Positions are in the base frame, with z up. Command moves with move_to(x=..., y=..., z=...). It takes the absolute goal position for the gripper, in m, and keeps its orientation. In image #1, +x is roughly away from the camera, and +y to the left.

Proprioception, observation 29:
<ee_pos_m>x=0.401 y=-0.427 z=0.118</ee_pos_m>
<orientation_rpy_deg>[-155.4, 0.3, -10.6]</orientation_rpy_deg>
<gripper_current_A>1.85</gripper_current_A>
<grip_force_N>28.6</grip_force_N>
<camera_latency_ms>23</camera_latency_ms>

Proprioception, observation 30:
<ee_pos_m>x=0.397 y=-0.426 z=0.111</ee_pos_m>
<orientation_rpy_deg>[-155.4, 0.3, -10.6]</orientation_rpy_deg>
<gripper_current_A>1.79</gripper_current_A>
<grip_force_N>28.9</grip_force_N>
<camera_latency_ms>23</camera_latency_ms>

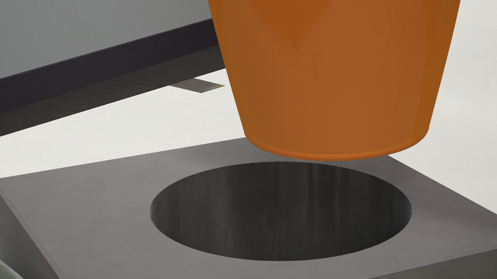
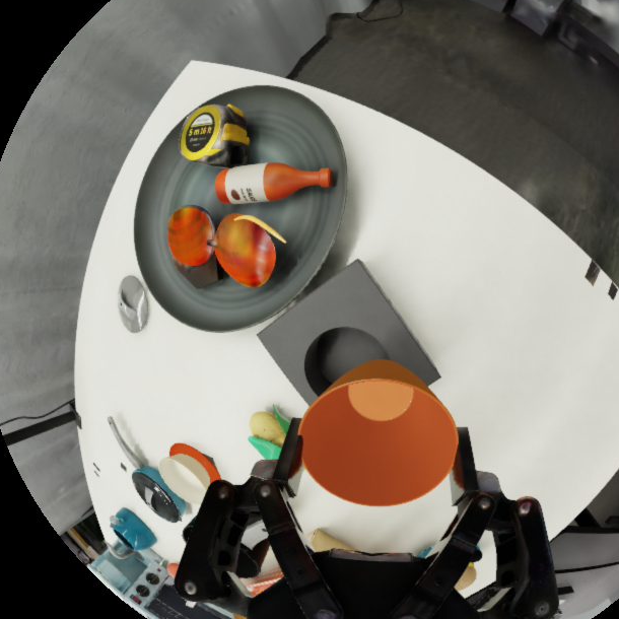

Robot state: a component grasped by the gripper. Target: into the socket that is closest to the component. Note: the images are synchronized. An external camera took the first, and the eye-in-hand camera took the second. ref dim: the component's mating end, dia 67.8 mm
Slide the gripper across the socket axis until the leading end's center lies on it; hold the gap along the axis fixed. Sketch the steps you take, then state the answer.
Now at x=0.397 y=-0.426 z=0.111
Move by x=-0.025 y=0.016 z=0.000
x: 0.397 - 0.025 = 0.372
y: -0.426 + 0.016 = -0.410
z: 0.111 + 0.000 = 0.111
=> move_to(x=0.372, y=-0.410, z=0.111)
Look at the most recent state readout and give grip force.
28.9 N
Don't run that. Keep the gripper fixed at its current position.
move_to(x=0.397, y=-0.426, z=0.111)
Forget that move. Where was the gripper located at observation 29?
x=0.401 y=-0.427 z=0.118
